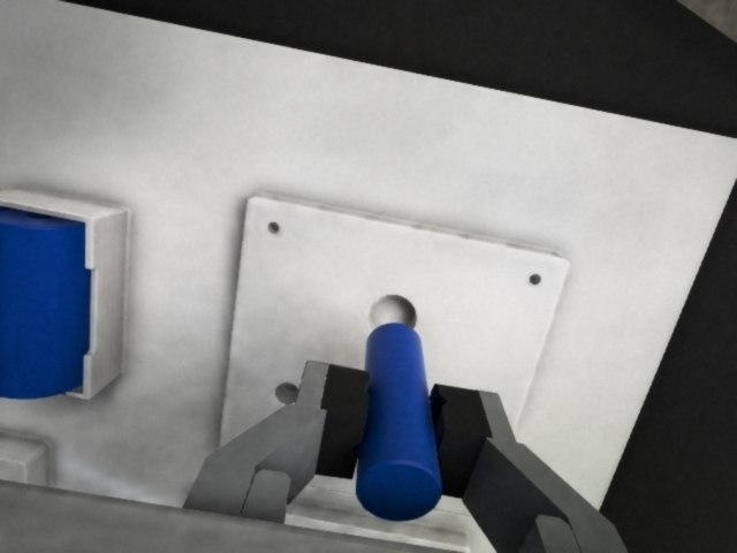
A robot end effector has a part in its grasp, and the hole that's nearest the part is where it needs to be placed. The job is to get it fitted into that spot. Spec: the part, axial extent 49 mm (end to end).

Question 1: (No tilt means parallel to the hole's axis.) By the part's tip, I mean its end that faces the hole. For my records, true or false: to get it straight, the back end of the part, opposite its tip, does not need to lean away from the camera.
True
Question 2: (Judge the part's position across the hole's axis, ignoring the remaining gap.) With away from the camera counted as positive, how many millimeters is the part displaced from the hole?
-2.8 mm
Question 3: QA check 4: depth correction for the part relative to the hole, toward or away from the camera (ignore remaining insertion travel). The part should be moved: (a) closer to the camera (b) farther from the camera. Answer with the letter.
b
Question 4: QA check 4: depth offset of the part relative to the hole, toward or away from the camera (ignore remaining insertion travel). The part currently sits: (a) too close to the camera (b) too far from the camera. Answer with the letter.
a
